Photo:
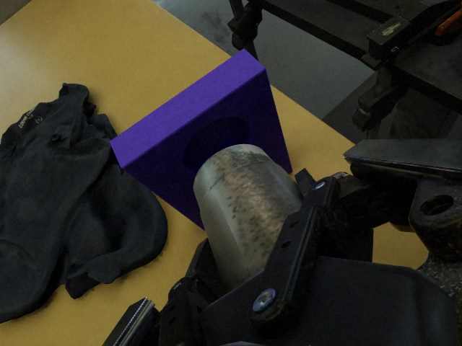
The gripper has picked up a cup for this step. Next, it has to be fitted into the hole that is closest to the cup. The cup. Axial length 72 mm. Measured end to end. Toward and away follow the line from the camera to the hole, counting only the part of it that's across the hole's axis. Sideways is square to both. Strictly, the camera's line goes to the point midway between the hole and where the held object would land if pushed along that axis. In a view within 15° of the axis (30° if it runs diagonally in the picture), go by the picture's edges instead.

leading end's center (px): [230, 174]
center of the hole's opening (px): [219, 149]
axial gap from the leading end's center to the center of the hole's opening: 0.0238 m
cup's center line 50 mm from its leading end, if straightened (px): [278, 242]
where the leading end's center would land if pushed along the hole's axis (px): [211, 148]
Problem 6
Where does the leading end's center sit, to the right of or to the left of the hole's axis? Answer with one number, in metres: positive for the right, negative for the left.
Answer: -0.0036
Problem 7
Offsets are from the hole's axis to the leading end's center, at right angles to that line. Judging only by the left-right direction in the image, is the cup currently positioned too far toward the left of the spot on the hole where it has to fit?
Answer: Yes
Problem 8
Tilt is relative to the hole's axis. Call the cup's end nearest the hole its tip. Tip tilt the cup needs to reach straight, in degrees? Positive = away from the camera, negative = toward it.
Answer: -4°
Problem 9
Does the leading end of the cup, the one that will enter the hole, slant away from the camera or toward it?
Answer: away
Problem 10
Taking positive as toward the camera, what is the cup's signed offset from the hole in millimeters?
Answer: +5.8 mm
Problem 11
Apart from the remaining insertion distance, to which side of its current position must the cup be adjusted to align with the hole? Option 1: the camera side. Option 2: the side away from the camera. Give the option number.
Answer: 2
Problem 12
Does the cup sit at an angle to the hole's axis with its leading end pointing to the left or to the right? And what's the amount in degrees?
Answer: right, 3 deg
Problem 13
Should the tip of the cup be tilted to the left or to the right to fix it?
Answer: The tip should be tilted to the left.
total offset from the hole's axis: 0.0068 m
